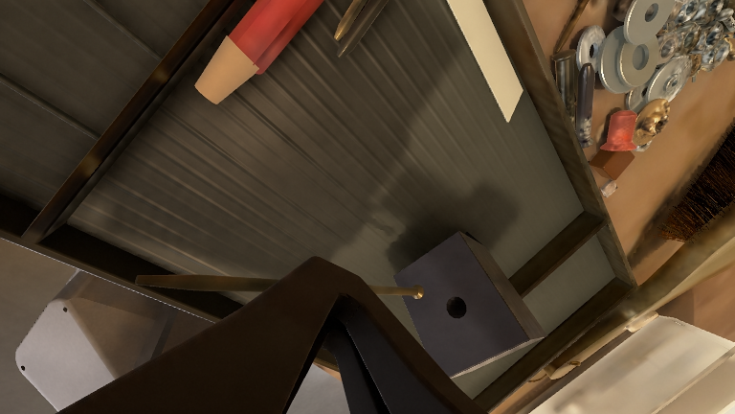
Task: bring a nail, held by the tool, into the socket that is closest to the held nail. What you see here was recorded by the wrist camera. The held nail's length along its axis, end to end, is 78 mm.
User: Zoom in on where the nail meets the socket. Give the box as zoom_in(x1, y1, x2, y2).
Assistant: zoom_in(360, 240, 490, 370)
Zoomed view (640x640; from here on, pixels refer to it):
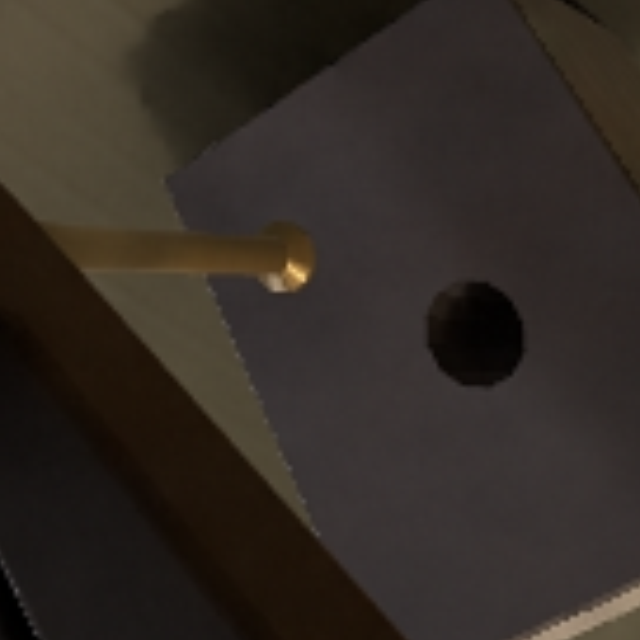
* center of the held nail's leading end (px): (289, 256)

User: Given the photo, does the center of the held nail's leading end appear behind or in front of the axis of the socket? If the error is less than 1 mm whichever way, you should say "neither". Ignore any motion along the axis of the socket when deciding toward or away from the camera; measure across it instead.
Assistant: behind

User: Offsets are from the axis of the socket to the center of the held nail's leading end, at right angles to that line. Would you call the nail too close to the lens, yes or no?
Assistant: No

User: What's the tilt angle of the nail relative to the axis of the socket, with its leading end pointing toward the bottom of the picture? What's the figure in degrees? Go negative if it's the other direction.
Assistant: -3

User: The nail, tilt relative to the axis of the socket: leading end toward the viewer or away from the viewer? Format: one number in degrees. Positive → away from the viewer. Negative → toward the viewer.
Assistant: -1

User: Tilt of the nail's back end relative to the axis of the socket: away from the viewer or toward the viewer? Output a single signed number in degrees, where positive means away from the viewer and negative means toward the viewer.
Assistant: +1
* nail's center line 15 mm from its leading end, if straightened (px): (170, 237)
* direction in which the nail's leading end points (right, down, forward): [0.64, 0.24, 0.73]
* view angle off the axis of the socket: 22 degrees
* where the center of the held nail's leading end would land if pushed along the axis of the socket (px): (347, 266)

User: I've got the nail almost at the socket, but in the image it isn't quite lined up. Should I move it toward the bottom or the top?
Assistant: bottom
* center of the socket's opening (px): (474, 333)
